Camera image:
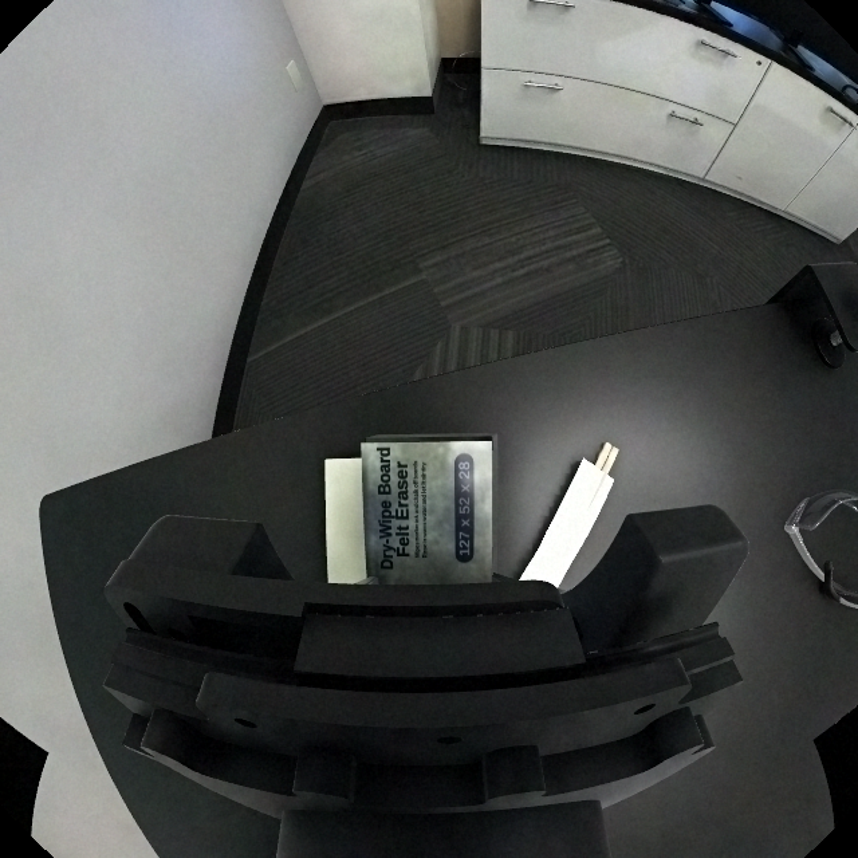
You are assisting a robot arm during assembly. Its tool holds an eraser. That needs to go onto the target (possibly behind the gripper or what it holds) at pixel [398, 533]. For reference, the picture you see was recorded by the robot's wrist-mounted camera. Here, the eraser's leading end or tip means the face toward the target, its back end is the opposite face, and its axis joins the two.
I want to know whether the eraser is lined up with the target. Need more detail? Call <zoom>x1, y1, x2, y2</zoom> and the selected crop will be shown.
<zoom>190, 410, 580, 800</zoom>
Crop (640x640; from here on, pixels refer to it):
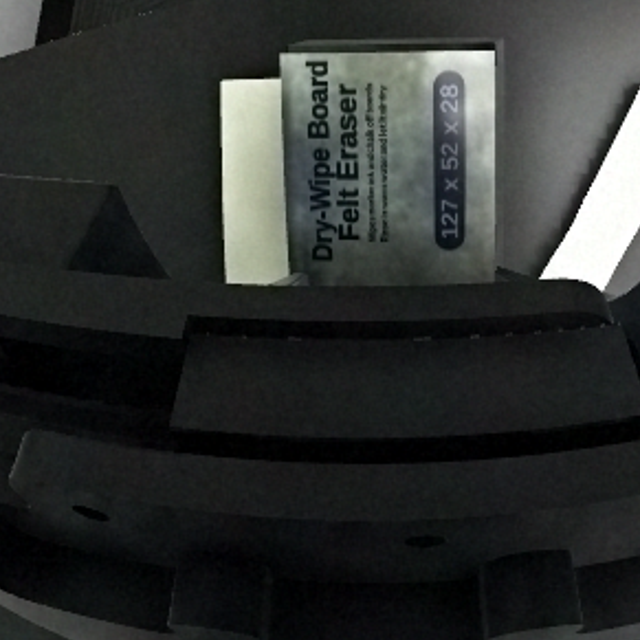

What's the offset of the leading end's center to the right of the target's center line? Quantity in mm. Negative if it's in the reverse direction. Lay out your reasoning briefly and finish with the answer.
Leading end at (407, 265), target at (340, 202)
Gap along the axis ≈ 13.8 mm
Pushed straight on, it lands at (411, 257)
Its miss has a component of 71.4 px to the right
Scale that way ≈ 3.26 px/mm
Offset = 71.4 / 3.26 = 21.9 mm
Final answer: 21.9

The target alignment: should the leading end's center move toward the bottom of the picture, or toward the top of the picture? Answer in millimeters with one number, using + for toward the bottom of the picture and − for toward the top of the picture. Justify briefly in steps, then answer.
Leading end at (407, 265), target at (340, 202)
Gap along the axis ≈ 13.8 mm
Pushed straight on, it lands at (411, 257)
Its miss has a component of 53.6 px toward the bottom of the picture
Scale that way ≈ 3.22 px/mm
Offset = 53.6 / 3.22 = 16.6 mm
Final answer: -16.6

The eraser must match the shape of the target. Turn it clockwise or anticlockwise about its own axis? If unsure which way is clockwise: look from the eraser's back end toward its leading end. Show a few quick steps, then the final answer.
Across its leading end, its midline runs from (312, 264) to (503, 262)
Matched to the target, that would run from (312, 267) to (503, 260)
So it's rolled about 2° clockwise
Final answer: anticlockwise

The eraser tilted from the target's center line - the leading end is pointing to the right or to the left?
left

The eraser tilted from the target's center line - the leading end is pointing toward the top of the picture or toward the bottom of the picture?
up

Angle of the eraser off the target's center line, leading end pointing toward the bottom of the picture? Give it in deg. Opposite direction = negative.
-10

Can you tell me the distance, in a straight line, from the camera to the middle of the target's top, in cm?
20.0 cm

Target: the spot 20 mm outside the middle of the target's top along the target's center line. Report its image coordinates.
(326, 208)

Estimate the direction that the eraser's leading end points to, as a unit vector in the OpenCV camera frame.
[0.04, 0.02, 1.00]

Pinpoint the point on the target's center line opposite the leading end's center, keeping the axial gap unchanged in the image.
(331, 206)

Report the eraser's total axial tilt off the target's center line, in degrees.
11 degrees
